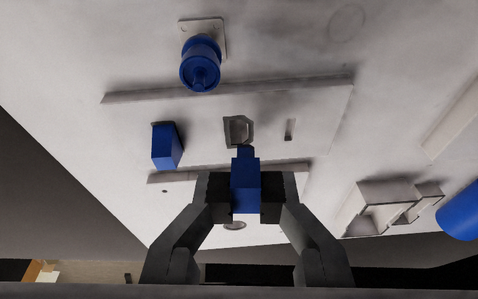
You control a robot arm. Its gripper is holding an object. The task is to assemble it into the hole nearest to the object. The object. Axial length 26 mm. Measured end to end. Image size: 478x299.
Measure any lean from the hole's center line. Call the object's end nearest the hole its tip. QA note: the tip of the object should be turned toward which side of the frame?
Left
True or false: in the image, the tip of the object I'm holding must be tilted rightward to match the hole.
False
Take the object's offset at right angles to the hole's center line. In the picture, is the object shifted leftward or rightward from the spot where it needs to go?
It's shifted rightward.
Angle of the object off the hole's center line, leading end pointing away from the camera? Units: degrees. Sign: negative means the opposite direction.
1
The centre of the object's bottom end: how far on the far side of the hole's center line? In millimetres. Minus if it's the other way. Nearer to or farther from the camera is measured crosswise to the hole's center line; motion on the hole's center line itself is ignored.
3
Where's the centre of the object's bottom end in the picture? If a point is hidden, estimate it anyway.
(246, 155)
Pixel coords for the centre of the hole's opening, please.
(239, 133)
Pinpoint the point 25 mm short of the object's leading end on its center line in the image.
(245, 200)
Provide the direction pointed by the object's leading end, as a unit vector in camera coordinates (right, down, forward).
[0.03, -0.73, 0.68]
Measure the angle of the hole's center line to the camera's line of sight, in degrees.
44°
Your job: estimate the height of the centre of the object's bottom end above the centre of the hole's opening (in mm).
13 mm
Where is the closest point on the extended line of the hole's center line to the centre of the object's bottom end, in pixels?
(240, 152)
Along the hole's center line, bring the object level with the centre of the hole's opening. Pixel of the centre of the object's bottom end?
(244, 136)
